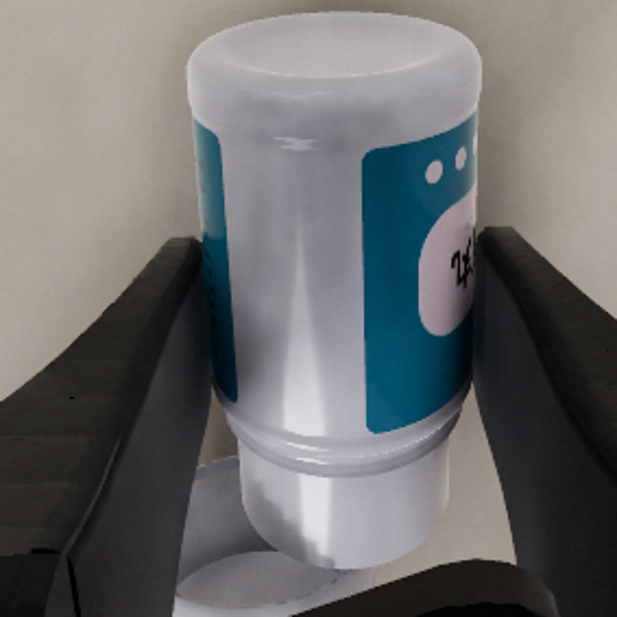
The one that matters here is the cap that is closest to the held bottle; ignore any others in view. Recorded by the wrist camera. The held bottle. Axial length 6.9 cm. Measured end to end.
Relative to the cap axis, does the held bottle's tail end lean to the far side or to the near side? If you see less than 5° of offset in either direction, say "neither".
near side
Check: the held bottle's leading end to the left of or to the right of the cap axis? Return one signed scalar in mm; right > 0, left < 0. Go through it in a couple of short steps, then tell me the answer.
Leading end at x=344, y=481, cap at x=254, y=520
Gap along the axis ≈ 4.2 mm
Pushed straight in, it lands at x=345, y=507
Its miss has a component of 90.8 px right
Scale that way ≈ 6.71 px/mm
Offset = 90.8 / 6.71 = 13.5 mm
=> +13.5
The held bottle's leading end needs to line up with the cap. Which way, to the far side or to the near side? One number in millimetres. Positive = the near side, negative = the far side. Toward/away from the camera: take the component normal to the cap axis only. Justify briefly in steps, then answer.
Leading end at x=344, y=481, cap at x=254, y=520
Gap along the axis ≈ 4.2 mm
Pushed straight in, it lands at x=345, y=507
Its miss has a component of 8.5 px to the far side
Scale that way ≈ 4.26 px/mm
Offset = 8.5 / 4.26 = 2.0 mm
=> +2.0
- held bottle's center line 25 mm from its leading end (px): x=340, y=336
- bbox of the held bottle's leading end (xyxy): [242, 411, 448, 569]
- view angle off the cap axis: 56°
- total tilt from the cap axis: 10°
